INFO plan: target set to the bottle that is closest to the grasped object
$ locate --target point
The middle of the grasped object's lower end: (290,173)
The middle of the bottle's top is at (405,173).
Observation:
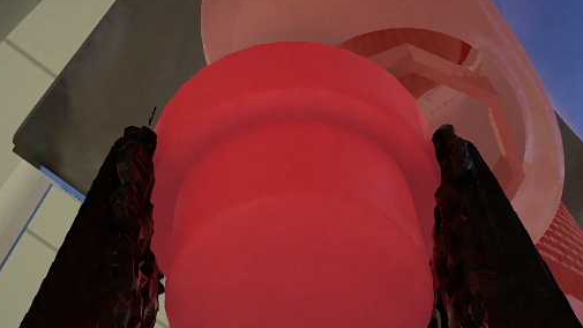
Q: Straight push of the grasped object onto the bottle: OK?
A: Not yet. Swing the grasped object's back end 7.1° towards the camera, pivoting on its leading end. Move the grasped object 14.4 mm right and 3.9 mm away from the camera. Then slide it straight on.
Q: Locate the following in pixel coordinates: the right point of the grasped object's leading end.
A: (435,152)
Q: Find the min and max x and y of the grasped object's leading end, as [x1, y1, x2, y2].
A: [147, 41, 434, 288]
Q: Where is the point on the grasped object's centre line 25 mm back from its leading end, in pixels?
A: (298,296)
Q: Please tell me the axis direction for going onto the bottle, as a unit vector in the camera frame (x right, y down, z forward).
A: [0.05, -0.37, 0.93]
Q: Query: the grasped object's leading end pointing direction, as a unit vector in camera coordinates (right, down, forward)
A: [0.02, -0.48, 0.88]
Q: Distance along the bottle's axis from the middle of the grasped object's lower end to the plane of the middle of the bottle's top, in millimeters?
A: 3.6 mm
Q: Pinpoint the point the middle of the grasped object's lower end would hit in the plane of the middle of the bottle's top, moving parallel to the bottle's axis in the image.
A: (290,162)
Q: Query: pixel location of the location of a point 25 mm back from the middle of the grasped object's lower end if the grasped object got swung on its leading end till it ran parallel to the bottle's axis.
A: (292,272)
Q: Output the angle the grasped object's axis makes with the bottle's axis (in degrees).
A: 7.1°
